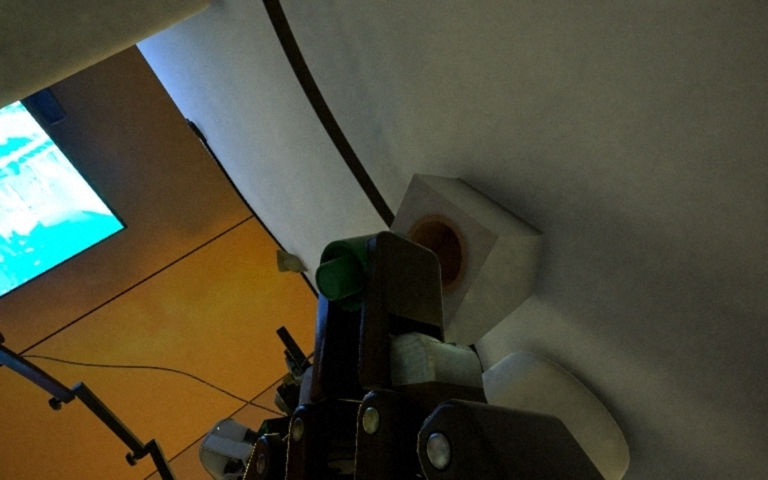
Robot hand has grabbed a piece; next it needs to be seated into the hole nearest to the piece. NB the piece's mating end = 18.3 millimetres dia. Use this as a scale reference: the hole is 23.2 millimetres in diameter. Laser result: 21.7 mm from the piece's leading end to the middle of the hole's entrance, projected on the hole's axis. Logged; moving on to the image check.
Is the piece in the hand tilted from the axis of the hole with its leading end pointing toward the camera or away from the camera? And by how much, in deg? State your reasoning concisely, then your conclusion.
Leading end at (397, 256)
20 mm back along its center line: (349, 274)
If it were straight, that would be at (344, 259)
The difference has a component of 2.7 px toward the camera
At about 2.37 px/mm, that's 2.7 / 2.37 = 1.1 mm
Its rear end leans asin(1.1 / 20) = 3° that way, so its leading end points away from the camera
Answer: Away, 3°
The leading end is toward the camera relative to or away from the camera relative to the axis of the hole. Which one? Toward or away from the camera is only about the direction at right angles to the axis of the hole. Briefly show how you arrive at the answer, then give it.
Leading end at (397, 256), hole at (433, 255)
Gap along the axis ≈ 21.7 mm
Pushed straight in, it lands at (444, 253)
Its miss has a component of 10.7 px toward the camera
Scale that way ≈ 2.34 px/mm
Offset = 10.7 / 2.34 = 4.6 mm
Answer: Toward
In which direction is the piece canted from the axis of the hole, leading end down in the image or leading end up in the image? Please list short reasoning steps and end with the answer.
Leading end at (397, 256)
20 mm back along its center line: (349, 274)
If it were straight, that would be at (344, 259)
The difference has a component of 15.3 px down in the image
At about 3.82 px/mm, that's 15.3 / 3.82 = 4.0 mm
Its rear end leans asin(4.0 / 20) = 12° that way, so its leading end points up in the image
Answer: Up
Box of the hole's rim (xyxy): [408, 220, 461, 289]
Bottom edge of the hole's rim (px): (435, 289)
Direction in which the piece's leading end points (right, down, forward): [0.66, -0.21, 0.72]
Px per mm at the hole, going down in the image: 3.0
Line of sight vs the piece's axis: 43°
